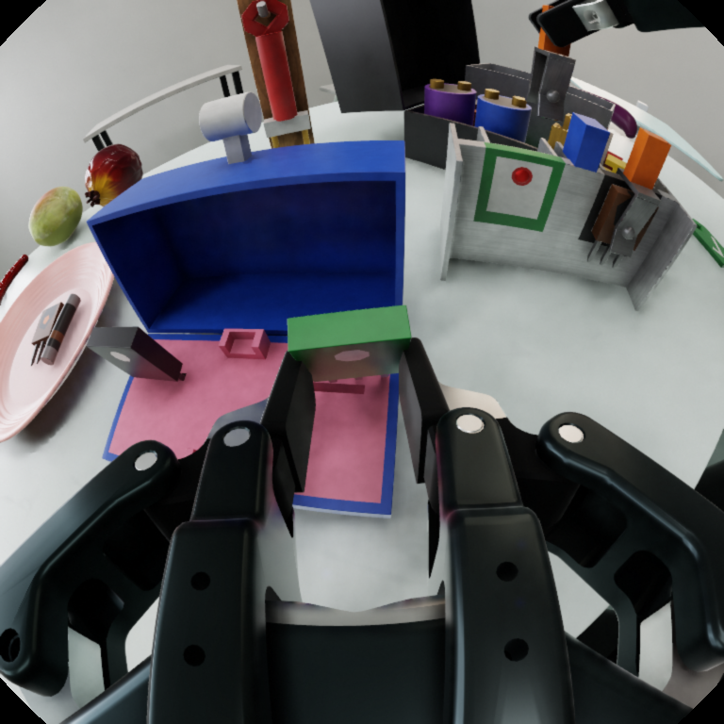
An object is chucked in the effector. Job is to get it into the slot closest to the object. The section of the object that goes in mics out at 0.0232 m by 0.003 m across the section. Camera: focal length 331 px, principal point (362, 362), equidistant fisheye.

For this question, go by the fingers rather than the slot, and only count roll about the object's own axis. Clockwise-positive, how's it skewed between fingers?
-2°
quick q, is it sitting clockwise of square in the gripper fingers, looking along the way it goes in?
no
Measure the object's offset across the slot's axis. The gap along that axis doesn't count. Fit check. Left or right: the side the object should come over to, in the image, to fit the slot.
Left
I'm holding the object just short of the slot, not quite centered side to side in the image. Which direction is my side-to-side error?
Rightward.
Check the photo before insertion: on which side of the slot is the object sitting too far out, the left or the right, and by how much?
The right, 11 mm
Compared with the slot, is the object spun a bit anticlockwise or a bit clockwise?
anticlockwise
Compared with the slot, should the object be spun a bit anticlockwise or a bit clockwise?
clockwise
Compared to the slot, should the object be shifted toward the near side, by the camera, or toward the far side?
Toward the near side, 1 mm.
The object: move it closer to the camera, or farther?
Closer
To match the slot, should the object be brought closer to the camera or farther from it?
Closer
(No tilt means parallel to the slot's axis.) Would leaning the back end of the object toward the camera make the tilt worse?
Yes
